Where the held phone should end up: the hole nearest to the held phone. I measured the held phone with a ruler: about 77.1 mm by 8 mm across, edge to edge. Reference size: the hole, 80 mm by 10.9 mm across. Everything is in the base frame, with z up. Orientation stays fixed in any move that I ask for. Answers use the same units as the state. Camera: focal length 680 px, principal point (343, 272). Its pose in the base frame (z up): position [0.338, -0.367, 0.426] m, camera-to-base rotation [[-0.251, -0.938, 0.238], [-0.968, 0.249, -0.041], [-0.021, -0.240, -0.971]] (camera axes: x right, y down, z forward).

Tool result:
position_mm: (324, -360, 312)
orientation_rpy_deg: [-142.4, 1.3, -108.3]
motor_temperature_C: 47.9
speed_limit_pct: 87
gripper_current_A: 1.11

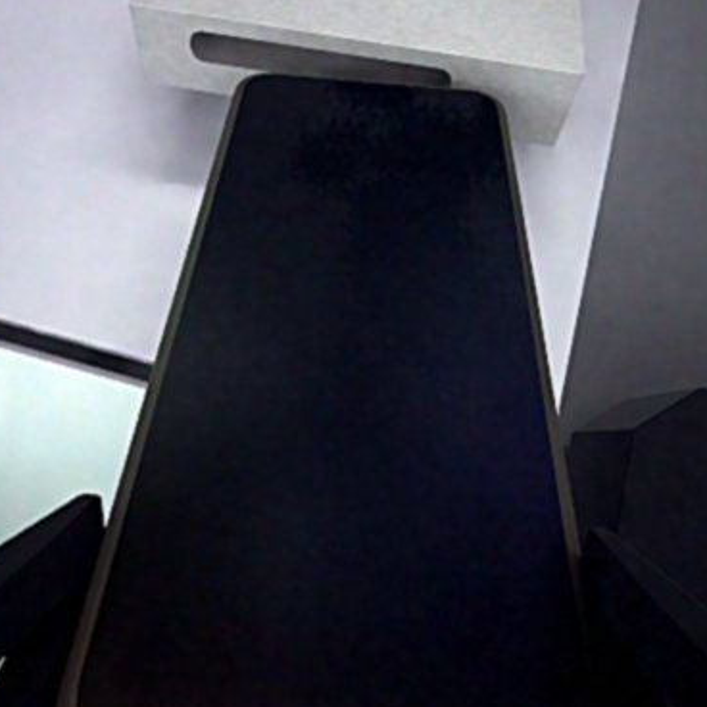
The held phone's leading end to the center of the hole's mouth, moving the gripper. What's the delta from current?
(14, 12, -4)
